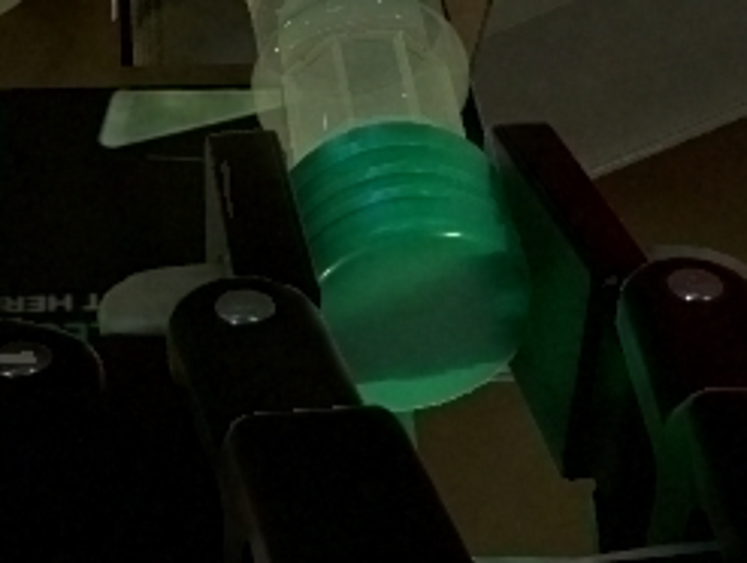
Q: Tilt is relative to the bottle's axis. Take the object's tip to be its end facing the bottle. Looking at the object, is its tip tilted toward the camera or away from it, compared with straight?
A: away

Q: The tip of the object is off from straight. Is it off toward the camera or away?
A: away

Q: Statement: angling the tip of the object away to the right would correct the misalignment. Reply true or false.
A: true

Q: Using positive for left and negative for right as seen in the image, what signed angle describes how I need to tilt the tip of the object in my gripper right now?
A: -2°
